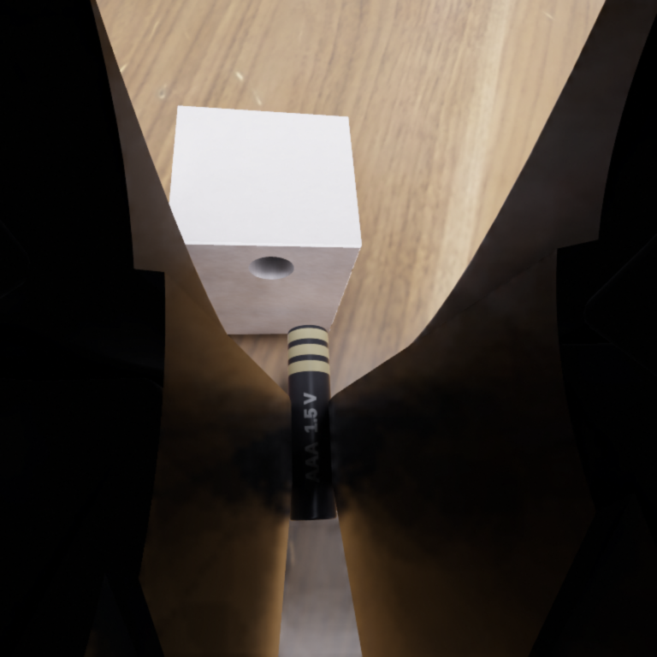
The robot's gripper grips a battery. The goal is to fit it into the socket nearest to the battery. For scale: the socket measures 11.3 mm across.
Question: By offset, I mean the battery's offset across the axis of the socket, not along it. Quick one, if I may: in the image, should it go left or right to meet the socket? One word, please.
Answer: left

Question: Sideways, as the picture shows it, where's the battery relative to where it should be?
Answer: Too far right

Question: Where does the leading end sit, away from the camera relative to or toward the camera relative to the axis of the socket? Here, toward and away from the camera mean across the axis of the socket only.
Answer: Away

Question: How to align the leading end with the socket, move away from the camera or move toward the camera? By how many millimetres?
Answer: Toward, 6 mm
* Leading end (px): [307, 328]
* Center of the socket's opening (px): [271, 268]
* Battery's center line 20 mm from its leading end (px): [309, 406]
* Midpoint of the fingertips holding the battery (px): [307, 418]
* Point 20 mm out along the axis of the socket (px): [272, 343]
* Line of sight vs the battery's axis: 67°
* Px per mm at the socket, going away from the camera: 2.0
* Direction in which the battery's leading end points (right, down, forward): [-0.05, -0.92, 0.39]
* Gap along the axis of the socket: 14 mm
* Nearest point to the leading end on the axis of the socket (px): [272, 320]
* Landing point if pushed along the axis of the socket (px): [305, 279]
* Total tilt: 2°
